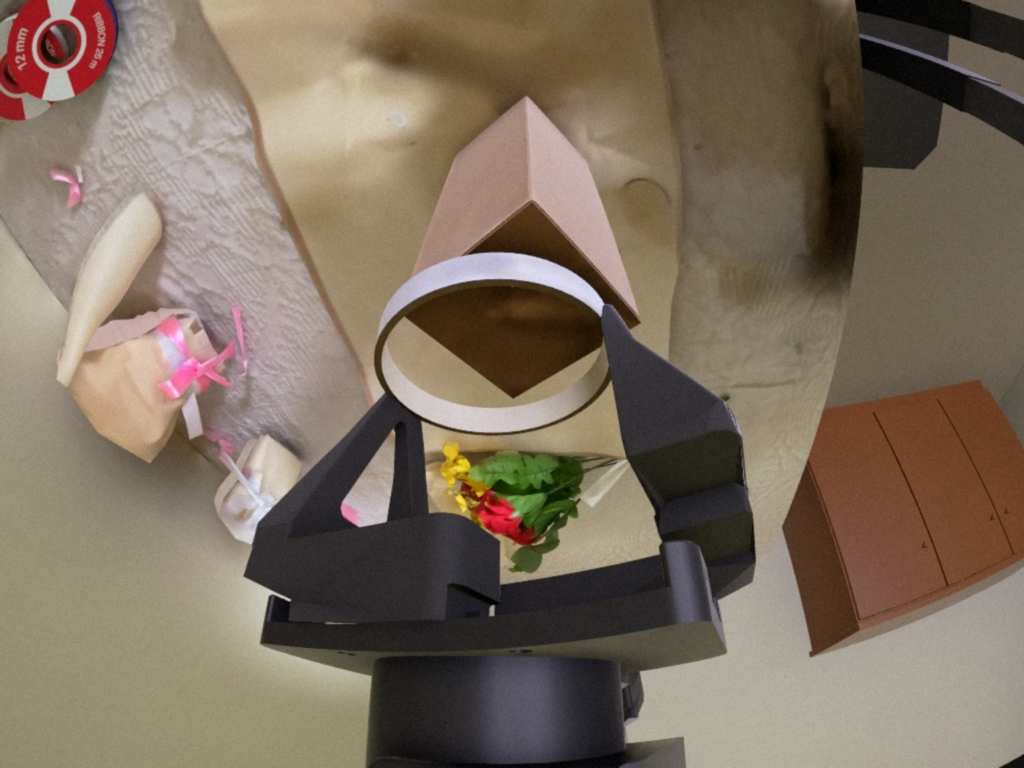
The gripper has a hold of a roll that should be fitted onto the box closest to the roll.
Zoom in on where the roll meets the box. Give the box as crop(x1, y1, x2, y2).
crop(280, 10, 750, 480)
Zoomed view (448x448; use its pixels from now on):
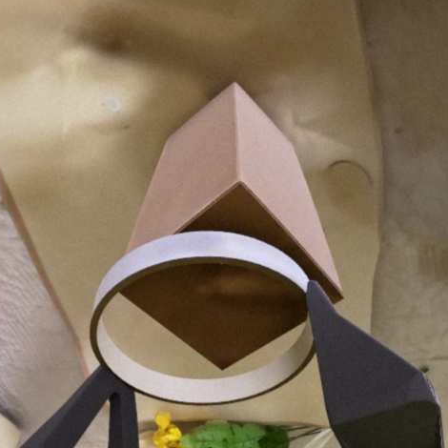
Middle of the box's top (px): (229, 291)
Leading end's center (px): (205, 320)
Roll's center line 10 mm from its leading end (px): (205, 342)
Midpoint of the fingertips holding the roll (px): (210, 332)
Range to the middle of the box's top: 16.3 cm
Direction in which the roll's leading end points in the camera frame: [-0.04, -0.80, 0.60]
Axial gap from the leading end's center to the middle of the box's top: 9.1 mm
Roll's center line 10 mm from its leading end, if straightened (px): (203, 340)
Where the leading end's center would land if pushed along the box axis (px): (206, 304)
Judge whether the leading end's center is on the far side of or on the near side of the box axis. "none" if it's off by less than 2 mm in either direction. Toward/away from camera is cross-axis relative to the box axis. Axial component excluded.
Far side
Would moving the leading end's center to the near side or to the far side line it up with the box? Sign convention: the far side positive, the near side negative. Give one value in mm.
-6.6
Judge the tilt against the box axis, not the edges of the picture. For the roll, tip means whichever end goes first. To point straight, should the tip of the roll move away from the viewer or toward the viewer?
away
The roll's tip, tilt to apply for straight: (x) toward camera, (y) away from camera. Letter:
y
